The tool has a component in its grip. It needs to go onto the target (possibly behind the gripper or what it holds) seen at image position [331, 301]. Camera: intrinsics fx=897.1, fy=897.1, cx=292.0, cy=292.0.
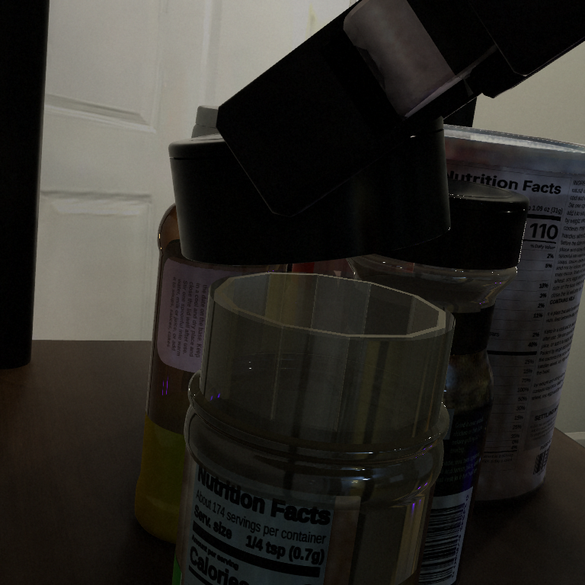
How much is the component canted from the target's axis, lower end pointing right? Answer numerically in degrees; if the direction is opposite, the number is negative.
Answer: 12.9

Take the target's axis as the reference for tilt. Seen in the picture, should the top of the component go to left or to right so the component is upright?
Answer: right

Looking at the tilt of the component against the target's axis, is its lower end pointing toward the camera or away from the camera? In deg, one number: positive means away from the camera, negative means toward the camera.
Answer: -1.1

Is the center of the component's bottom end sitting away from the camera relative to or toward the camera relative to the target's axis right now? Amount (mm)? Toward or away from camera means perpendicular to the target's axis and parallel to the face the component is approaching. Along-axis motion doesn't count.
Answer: Away, 0.4 mm

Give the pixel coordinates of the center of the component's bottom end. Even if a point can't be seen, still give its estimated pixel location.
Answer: (315, 237)

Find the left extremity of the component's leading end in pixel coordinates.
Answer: (183, 250)

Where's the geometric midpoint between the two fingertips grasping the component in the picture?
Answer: (280, 160)

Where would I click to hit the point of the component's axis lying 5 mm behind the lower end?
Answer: (312, 213)

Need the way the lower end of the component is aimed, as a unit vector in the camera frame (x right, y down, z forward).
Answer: [0.10, 0.97, 0.21]

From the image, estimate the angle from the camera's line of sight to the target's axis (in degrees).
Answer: 75.7 degrees

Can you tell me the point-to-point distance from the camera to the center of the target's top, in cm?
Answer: 18.5 cm

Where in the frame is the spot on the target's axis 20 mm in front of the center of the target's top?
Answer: (344, 205)

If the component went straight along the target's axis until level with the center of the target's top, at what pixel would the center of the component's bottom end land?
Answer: (307, 297)

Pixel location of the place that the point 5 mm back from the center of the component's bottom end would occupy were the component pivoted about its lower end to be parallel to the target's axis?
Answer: (318, 213)

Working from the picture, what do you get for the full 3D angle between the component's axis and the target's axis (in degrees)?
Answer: 13.0 degrees
